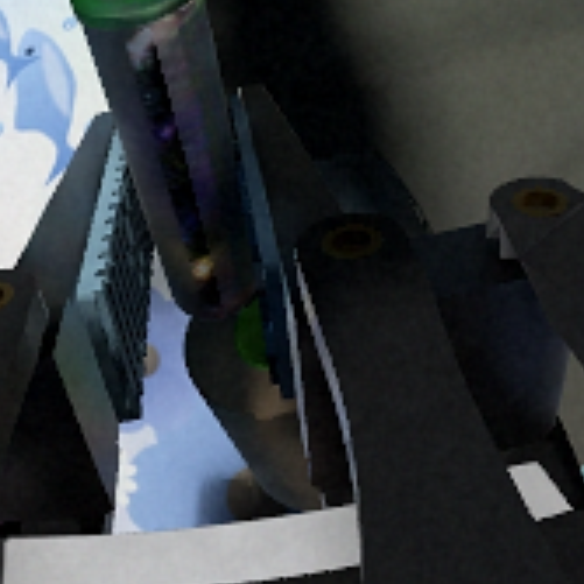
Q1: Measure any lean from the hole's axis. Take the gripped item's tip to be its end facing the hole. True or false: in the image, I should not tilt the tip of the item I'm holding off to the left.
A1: True
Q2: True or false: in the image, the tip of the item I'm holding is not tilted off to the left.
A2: False
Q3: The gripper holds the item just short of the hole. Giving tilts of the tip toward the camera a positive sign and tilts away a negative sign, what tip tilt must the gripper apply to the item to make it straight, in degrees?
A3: +6°
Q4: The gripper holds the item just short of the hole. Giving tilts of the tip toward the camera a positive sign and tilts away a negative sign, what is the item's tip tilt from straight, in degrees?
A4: -6°
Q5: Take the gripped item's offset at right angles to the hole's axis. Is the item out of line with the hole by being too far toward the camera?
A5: No
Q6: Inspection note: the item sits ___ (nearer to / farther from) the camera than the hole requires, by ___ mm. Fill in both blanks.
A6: Farther from, 6.8 mm
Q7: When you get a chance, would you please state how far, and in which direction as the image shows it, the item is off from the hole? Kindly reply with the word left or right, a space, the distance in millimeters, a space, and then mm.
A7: left 8.6 mm
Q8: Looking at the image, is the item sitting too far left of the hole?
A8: Yes
